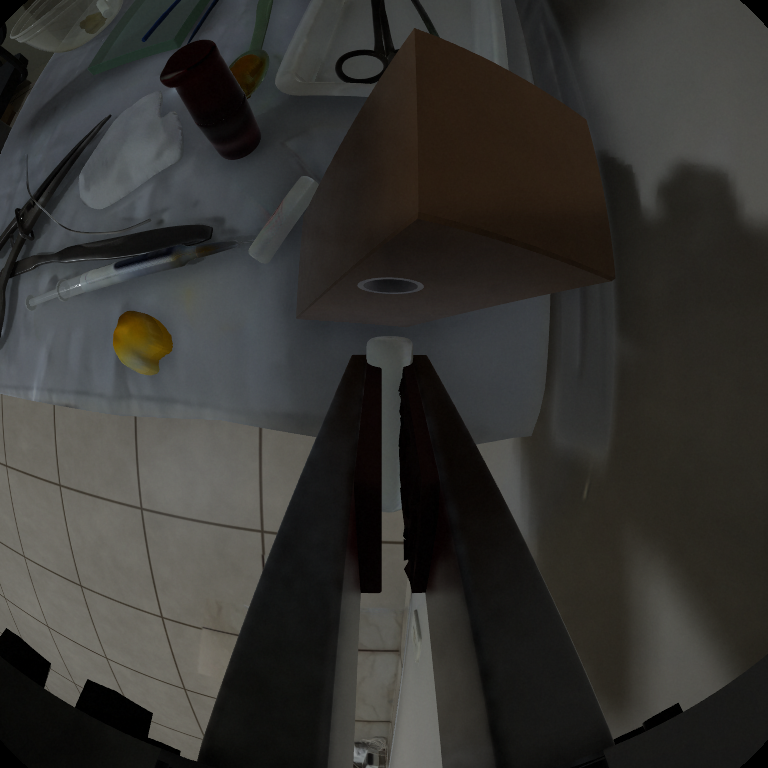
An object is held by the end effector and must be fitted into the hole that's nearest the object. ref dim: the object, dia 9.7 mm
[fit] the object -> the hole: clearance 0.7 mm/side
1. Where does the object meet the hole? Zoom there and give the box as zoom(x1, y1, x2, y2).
zoom(290, 230, 550, 490)
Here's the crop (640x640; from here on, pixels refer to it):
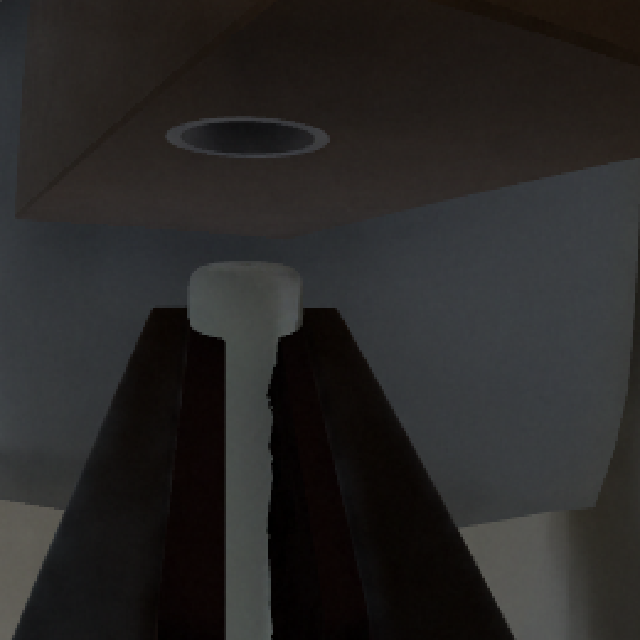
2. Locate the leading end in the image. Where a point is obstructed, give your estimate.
(246, 265)
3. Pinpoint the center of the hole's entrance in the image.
(247, 138)
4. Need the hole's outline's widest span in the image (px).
134
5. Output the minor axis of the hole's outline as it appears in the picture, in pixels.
33
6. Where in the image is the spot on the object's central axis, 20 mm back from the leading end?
(244, 489)
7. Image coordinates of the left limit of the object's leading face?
(188, 264)
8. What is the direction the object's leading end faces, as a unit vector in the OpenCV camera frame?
[0.00, -0.97, -0.23]
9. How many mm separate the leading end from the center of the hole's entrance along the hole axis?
10 mm
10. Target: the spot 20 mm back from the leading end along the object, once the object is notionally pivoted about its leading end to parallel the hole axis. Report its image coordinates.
(240, 501)
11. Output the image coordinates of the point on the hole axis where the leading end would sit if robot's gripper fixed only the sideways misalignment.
(245, 262)
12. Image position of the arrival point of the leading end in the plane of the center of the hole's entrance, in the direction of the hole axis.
(248, 144)
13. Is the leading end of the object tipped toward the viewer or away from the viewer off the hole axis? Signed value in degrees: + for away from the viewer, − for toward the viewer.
-12.1
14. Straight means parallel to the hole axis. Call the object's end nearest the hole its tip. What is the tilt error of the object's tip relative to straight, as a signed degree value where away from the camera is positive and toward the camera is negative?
-12.1°
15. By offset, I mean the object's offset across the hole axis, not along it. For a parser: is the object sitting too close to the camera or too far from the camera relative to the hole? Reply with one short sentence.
It is too far from the camera.
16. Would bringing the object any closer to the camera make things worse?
No
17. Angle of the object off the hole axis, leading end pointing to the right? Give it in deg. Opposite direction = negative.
-0.9
